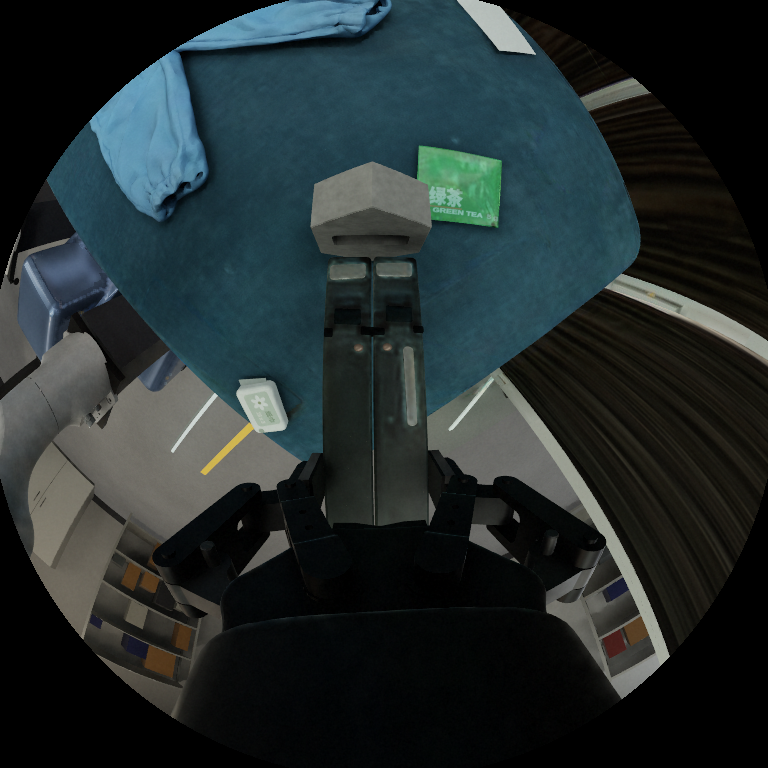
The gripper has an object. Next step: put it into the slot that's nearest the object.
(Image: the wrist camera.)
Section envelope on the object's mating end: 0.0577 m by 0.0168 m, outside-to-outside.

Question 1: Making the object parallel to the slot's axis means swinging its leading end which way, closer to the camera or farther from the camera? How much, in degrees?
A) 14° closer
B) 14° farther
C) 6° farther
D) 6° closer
A
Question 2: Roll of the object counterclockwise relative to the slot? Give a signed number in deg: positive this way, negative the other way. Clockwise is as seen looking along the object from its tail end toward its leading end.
1
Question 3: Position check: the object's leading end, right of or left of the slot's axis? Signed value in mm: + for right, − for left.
1.0
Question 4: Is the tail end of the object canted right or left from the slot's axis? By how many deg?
Left, 1°
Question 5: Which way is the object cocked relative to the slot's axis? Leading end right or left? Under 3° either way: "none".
none
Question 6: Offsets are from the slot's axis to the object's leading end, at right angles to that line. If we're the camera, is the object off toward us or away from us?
toward us
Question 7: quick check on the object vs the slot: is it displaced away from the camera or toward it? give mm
toward the camera, 21.6 mm
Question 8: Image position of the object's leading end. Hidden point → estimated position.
(372, 261)
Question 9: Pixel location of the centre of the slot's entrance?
(370, 239)
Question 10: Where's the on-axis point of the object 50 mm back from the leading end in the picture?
(372, 330)
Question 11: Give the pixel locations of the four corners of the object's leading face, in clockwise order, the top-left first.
(329, 256), (415, 256), (412, 268), (331, 268)
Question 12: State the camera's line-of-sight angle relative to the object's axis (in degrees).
55°
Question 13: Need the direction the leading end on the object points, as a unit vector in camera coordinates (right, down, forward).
[-0.01, -0.99, 0.16]
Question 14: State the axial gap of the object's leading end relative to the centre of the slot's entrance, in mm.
27.3 mm
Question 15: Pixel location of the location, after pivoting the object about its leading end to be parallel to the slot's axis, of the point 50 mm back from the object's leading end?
(372, 334)
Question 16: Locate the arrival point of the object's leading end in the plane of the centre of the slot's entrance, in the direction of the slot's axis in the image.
(372, 226)
